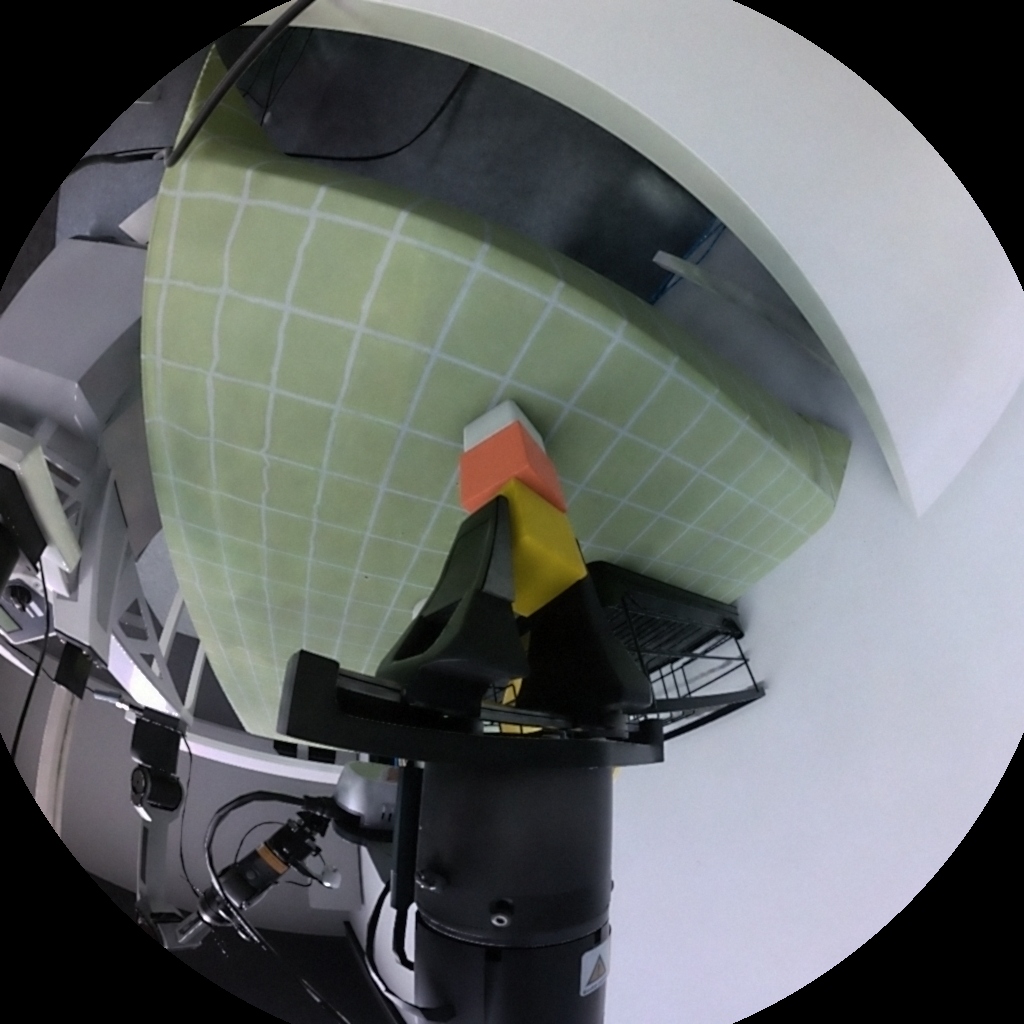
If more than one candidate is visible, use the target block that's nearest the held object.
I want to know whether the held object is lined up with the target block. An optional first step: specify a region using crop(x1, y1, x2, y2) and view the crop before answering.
crop(390, 450, 630, 690)
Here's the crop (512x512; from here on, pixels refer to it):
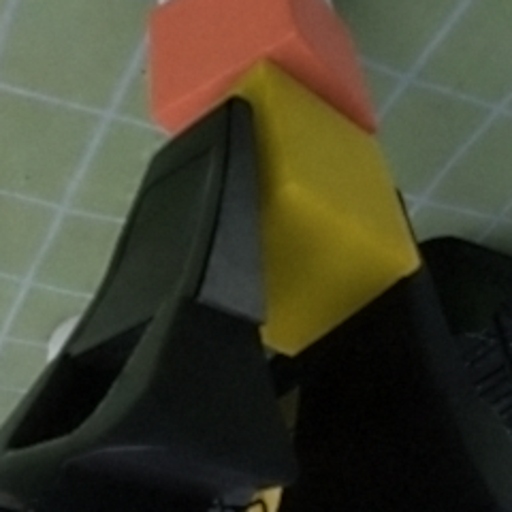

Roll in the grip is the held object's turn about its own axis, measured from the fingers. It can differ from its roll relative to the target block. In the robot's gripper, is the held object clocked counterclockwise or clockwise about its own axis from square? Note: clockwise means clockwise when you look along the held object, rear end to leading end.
clockwise

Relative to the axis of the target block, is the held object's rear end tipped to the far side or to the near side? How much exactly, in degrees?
6° to the near side

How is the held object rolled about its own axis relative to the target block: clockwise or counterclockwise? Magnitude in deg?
12° counterclockwise

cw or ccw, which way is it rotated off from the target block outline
ccw

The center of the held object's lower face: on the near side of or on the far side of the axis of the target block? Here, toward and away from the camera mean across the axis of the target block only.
far side
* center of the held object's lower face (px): [265, 152]
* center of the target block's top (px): [269, 126]
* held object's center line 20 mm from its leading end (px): [279, 221]
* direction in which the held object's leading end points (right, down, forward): [-0.13, -0.63, 0.76]
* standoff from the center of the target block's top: 3 mm
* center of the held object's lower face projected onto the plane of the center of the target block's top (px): [263, 140]
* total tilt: 6°
